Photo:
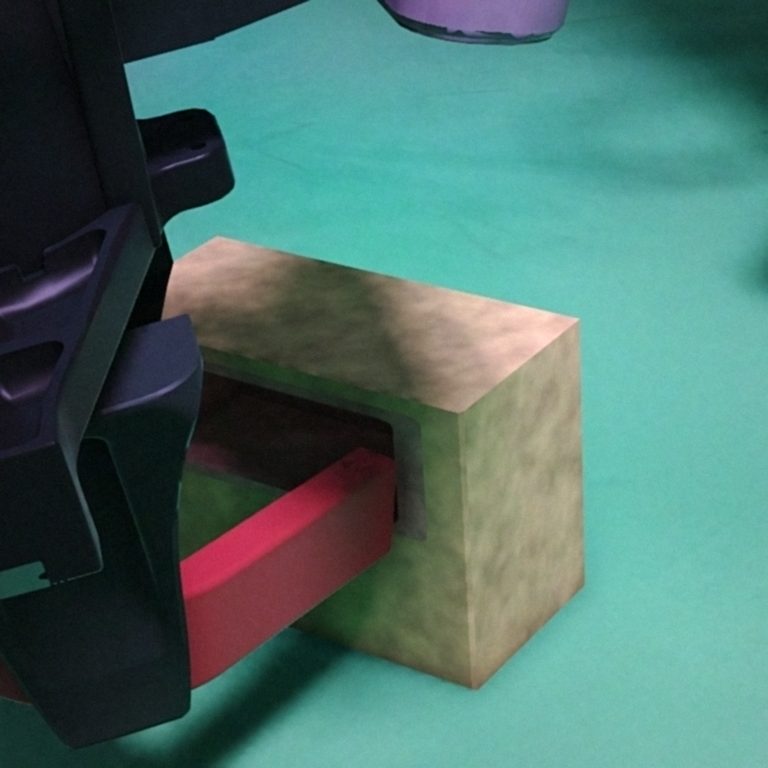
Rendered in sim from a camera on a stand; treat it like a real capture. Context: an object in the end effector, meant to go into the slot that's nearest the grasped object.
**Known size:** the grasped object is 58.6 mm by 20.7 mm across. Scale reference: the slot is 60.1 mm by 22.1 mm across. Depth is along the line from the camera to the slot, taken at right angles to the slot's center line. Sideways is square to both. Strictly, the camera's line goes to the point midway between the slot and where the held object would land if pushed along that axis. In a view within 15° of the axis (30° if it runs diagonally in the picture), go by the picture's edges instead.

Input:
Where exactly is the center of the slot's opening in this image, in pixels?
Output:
[267, 437]

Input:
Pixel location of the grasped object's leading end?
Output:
[268, 458]

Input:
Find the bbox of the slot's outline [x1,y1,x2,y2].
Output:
[141, 353, 399, 524]

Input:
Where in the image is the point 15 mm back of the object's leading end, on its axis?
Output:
[220, 487]

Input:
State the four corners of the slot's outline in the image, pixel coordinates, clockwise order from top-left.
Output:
[141, 353], [392, 422], [399, 524], [154, 450]

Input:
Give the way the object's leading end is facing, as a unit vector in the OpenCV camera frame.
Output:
[0.56, -0.34, 0.76]

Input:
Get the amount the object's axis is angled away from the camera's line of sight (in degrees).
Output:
45°

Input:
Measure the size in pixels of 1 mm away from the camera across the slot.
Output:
3.5

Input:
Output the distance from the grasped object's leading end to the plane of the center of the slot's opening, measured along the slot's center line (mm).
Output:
3.5 mm

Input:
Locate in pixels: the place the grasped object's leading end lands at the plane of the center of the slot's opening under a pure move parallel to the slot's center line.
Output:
[279, 450]

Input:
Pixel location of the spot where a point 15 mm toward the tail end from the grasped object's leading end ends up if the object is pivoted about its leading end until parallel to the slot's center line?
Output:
[220, 493]

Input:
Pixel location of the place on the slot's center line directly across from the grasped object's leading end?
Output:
[256, 445]

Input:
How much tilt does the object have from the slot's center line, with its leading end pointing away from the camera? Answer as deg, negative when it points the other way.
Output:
+3

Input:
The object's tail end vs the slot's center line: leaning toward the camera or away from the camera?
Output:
Toward

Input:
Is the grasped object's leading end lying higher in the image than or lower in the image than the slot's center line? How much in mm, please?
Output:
Lower, 3.4 mm

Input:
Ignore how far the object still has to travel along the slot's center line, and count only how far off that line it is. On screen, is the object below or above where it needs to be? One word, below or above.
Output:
below

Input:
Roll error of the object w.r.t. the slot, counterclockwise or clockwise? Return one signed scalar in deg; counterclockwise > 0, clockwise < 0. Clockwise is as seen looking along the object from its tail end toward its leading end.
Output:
-5

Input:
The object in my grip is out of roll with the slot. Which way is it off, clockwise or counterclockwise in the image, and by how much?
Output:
Clockwise, by 5°.

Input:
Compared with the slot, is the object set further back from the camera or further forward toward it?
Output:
Further forward

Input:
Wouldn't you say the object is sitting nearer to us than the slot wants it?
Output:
Yes
